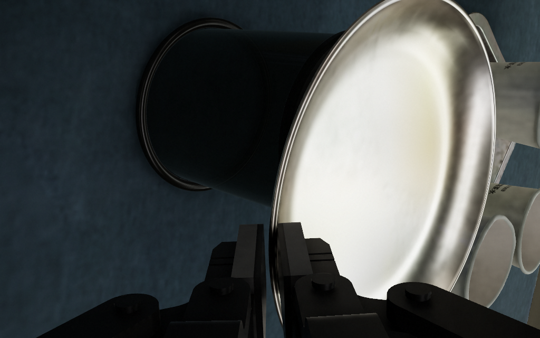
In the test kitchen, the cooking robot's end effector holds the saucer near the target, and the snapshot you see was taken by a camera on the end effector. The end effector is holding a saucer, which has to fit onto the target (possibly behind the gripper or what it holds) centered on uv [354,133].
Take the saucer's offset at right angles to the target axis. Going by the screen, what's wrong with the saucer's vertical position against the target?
It's low
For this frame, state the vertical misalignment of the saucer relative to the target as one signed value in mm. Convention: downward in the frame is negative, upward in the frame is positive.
-17.4 mm
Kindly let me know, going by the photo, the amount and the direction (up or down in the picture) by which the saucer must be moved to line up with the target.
Up, 17.4 mm
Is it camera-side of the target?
Yes.
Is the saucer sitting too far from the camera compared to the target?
No
